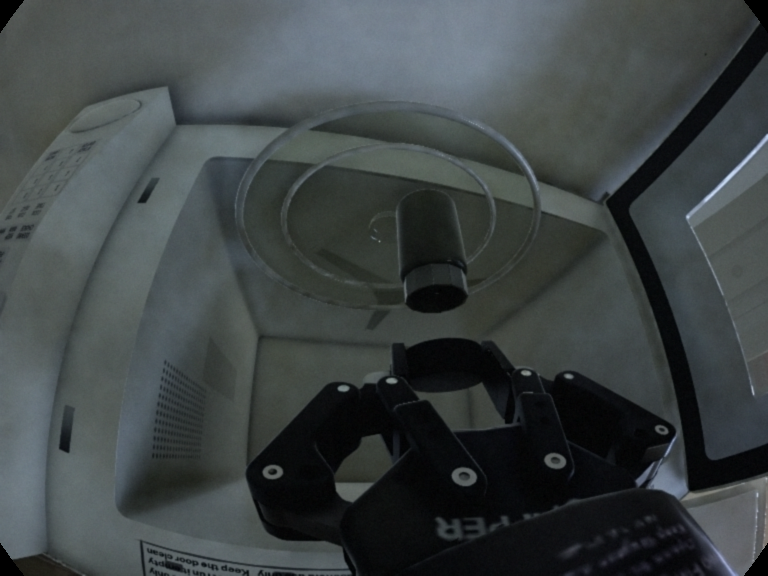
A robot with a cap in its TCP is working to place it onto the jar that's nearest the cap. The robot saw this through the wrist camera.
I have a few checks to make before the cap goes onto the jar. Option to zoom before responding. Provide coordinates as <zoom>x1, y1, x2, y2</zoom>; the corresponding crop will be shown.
<zoom>360, 220, 550, 410</zoom>
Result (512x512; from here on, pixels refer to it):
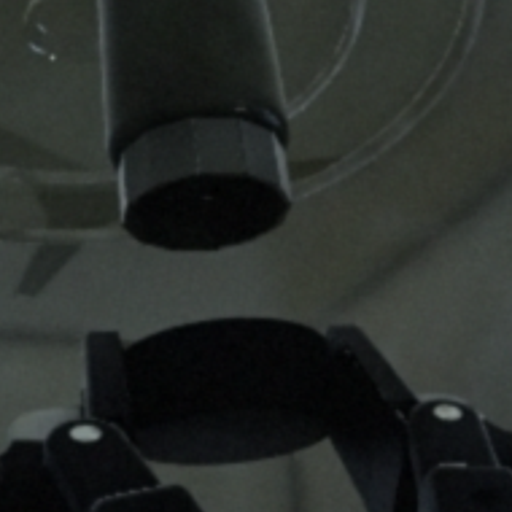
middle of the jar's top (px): [207, 215]
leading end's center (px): [222, 357]
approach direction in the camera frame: [-0.02, -0.87, 0.49]
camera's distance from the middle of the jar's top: 18.5 cm
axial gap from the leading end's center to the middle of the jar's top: 33 mm
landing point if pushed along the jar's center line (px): [208, 209]

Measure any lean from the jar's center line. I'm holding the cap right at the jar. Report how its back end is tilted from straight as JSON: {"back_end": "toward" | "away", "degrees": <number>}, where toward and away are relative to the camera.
{"back_end": "toward", "degrees": 3}

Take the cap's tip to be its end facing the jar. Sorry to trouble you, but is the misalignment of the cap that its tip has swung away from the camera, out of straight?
Yes
